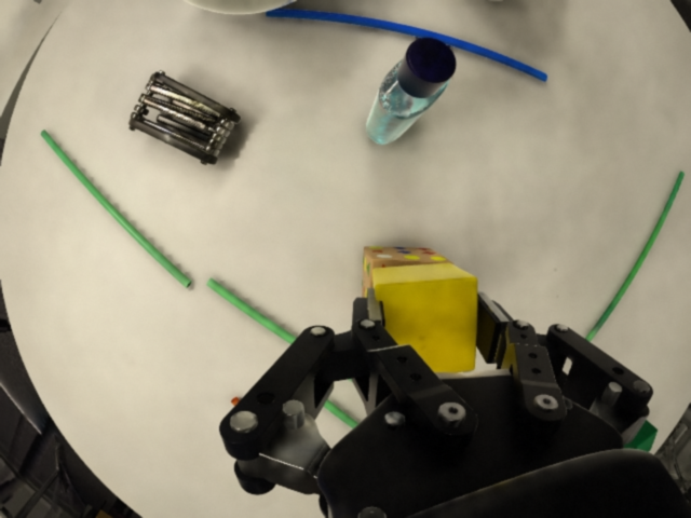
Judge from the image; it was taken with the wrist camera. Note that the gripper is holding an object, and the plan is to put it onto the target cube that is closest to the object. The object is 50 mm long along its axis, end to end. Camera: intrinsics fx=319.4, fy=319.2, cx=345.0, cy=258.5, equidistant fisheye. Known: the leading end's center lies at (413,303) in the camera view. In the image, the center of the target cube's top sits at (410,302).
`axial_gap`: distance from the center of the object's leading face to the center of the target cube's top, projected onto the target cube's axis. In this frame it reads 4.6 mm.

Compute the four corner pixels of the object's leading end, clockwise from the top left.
(372,267), (450,262), (450,336), (376,343)
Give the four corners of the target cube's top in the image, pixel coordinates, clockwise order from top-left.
(371,258), (454,263), (443,340), (365,338)
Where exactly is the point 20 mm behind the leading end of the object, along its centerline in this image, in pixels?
(418,313)
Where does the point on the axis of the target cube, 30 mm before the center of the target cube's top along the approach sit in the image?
(421,319)
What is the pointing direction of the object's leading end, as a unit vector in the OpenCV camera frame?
[0.05, -0.14, 0.99]
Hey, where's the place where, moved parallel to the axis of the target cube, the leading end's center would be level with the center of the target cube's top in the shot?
(412,301)
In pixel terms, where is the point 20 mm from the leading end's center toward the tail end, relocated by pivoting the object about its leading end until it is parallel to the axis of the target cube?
(421,315)
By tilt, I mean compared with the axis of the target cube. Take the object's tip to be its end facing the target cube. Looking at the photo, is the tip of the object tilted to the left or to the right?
To the right.
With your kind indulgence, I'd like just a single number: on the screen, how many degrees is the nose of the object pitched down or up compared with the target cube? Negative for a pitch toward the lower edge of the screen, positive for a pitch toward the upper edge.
-3°
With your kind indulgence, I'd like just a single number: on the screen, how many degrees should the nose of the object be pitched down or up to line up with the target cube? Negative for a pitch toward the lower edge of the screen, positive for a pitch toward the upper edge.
+3°
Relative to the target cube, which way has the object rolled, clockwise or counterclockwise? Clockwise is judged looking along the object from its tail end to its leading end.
counterclockwise
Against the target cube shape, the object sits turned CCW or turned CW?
CCW
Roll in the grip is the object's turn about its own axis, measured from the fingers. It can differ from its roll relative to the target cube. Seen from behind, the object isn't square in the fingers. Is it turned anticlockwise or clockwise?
anticlockwise
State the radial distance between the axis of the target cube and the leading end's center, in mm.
1.3 mm
